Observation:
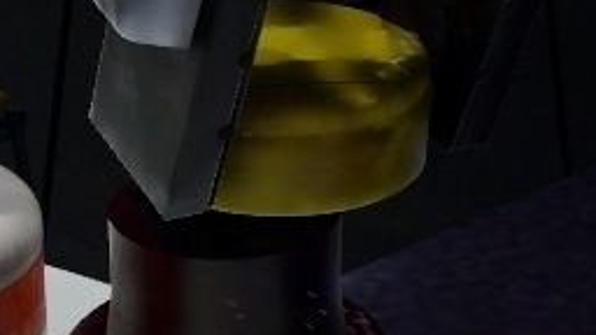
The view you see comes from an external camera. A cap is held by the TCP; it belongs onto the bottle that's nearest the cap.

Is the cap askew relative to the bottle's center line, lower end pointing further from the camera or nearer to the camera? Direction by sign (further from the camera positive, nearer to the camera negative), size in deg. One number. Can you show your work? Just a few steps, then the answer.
Lower end at (279, 150)
10 mm back along its center line: (279, 82)
If it were straight, that would be at (279, 81)
The difference has a component of 0.5 px nearer to the camera
At about 2.73 px/mm, that's 0.5 / 2.73 = 0.2 mm
Its upper end leans asin(0.2 / 10) = 1° that way, so its lower end points further from the camera
Answer: 1
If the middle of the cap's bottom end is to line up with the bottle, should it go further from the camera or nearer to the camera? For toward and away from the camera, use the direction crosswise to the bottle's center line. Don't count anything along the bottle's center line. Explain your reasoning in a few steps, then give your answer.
Lower end at (279, 150), bottle at (225, 207)
Gap along the axis ≈ 10.8 mm
Pushed straight on, it lands at (278, 222)
Its miss has a component of 15.3 px nearer to the camera
Scale that way ≈ 3.1 px/mm
Offset = 15.3 / 3.1 = 4.9 mm
Answer: Further
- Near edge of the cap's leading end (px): (281, 216)
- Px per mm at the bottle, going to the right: 7.1
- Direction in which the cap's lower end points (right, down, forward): [-0.03, 0.91, 0.42]
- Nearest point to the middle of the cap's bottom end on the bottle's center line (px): (224, 136)
